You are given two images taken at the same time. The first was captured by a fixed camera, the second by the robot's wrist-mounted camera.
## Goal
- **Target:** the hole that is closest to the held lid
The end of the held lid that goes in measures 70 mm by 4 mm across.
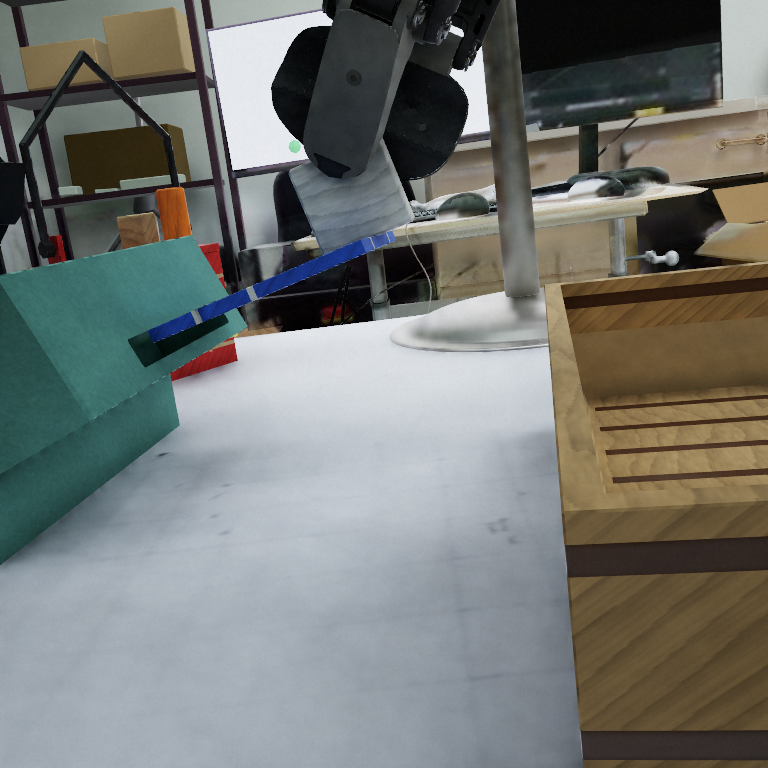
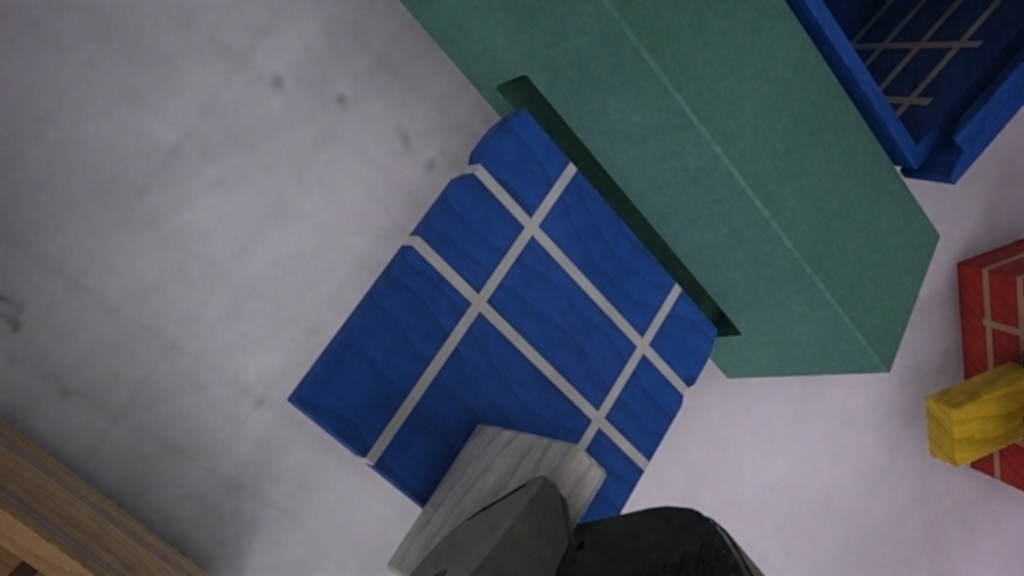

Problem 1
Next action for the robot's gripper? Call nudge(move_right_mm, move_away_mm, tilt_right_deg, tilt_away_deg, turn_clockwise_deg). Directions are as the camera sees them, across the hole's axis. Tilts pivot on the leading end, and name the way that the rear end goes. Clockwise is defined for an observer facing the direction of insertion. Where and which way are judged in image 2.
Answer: nudge(-0.3, 1.7, 3, -7, -1)

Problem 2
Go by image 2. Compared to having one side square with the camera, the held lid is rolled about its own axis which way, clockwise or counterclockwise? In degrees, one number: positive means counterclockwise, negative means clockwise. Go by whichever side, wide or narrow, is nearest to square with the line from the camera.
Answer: -32
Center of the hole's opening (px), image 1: [184, 329]
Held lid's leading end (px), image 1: [190, 320]
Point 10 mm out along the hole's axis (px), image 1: [209, 315]
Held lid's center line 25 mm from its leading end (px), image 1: [258, 291]
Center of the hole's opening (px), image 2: [626, 218]
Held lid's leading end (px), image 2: [622, 227]
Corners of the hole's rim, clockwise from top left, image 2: [494, 86], [525, 73], [743, 335], [709, 338]
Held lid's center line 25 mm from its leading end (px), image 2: [559, 326]
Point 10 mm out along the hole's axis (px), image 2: [605, 254]
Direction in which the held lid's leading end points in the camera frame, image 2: [0.53, -0.77, 0.36]
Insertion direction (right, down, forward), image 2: [0.47, -0.75, 0.47]
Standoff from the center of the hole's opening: 3 mm
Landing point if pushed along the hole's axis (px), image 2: [630, 215]
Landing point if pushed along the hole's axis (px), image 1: [181, 326]
